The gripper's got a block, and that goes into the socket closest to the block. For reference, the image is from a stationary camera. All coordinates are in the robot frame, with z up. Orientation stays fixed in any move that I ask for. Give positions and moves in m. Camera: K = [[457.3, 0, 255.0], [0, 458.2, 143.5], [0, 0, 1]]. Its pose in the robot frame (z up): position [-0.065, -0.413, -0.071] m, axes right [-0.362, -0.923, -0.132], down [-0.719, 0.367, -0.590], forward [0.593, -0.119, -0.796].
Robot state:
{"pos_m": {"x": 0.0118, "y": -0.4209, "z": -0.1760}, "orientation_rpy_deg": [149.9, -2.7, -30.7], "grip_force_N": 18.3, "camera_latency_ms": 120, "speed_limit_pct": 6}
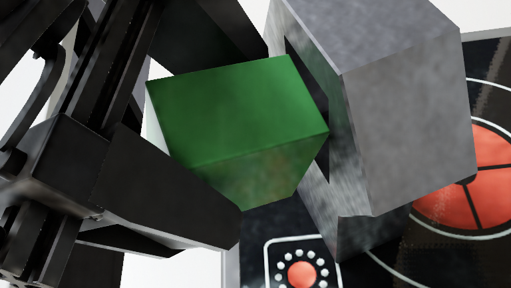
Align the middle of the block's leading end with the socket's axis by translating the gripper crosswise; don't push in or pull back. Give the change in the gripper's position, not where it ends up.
{"x": 0.0003, "y": 0.0000, "z": 0.0039}
